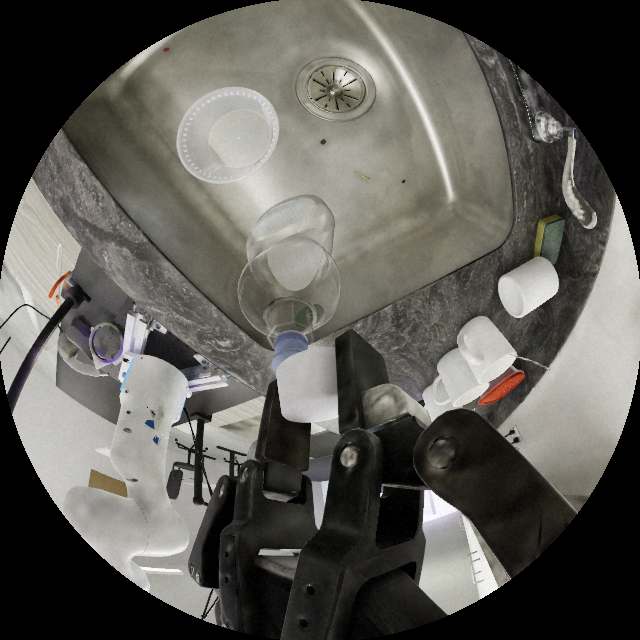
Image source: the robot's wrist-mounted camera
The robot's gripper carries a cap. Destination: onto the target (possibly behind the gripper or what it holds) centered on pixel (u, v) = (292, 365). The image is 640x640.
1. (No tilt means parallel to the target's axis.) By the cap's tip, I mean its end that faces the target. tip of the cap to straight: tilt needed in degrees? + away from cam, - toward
+8°
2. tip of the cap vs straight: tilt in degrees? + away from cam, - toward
-8°
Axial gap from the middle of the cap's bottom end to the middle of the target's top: 13 mm
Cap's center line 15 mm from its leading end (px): (324, 404)
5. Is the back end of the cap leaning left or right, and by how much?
Right, 4°
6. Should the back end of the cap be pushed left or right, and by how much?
Left, 4°
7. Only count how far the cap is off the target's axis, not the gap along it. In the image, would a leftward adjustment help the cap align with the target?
Yes
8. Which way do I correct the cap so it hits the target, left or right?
left
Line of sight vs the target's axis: 54 degrees
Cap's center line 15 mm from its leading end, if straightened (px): (321, 402)
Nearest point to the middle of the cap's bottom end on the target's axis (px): (293, 388)
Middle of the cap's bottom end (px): (316, 369)
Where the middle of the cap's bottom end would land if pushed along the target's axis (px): (312, 344)
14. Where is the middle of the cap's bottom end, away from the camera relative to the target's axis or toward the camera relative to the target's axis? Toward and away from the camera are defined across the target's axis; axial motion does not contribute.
Toward
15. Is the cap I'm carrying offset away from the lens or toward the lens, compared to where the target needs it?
It's offset toward the lens.
